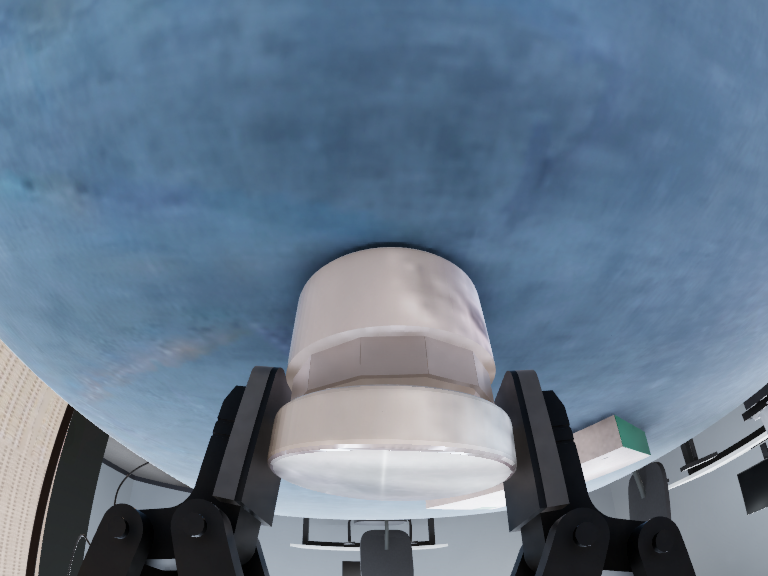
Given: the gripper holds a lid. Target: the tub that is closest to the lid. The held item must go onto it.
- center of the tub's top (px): (392, 421)
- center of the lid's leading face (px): (392, 435)
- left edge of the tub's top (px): (292, 421)
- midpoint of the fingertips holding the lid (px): (393, 397)
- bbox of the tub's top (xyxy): [289, 373, 493, 450]
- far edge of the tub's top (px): (393, 450)
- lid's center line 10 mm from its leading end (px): (391, 473)
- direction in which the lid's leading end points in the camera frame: [0.03, -0.74, 0.68]
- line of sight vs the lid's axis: 70.6°
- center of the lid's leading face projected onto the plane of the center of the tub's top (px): (392, 420)
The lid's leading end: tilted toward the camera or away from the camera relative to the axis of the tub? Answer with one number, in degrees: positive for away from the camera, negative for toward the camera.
0.2
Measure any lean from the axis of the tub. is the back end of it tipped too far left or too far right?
left
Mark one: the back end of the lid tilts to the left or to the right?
left
